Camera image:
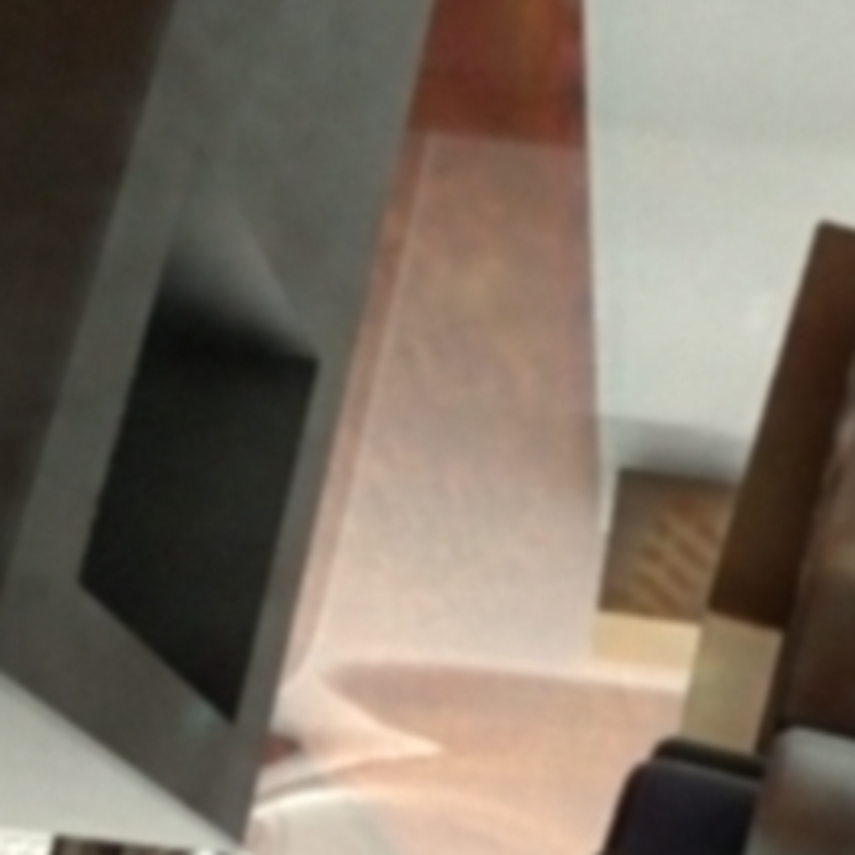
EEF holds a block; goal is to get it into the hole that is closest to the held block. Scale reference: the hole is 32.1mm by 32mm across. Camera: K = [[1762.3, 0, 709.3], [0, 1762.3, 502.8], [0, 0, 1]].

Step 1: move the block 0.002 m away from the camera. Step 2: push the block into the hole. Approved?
Not yet. That move goes the wrong way. Swing the block's tail end 10° up in the image and 3° toward the camera, pivoting on its leading end. Twist it 4° counterclockwise, as seen from its tail end. Move the block 0.002 m toward the camera. Then push it straight in.
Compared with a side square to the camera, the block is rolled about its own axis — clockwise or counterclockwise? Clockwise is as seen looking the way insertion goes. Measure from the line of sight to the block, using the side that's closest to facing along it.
Clockwise
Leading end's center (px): [741, 501]
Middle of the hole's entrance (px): [217, 452]
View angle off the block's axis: 89°
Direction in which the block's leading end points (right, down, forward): [-0.96, -0.27, 0.04]
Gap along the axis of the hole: 0.038 m
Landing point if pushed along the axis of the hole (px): [226, 455]
